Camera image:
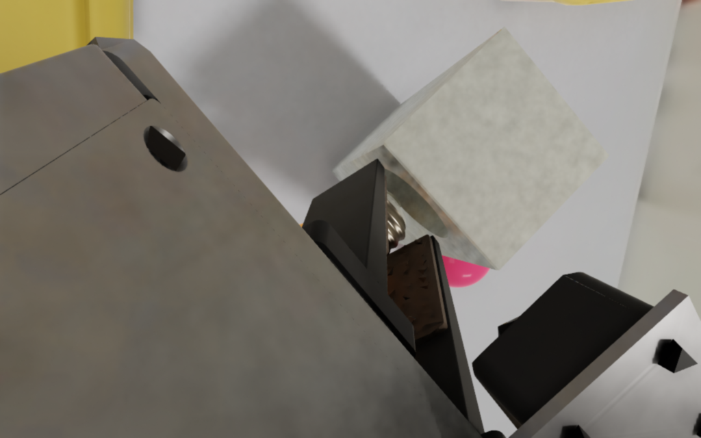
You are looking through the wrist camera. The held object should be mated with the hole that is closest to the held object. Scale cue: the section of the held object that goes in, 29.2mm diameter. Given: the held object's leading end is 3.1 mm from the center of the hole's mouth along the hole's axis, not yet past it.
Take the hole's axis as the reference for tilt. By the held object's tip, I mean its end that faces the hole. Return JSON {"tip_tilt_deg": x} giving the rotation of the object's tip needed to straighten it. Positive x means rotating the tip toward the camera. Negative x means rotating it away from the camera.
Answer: {"tip_tilt_deg": 7}
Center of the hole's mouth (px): [411, 203]
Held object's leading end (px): [394, 198]
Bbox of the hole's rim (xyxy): [377, 168, 448, 238]
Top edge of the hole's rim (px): [377, 169]
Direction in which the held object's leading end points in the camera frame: [0.70, -0.68, 0.23]
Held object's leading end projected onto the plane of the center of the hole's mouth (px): [400, 192]
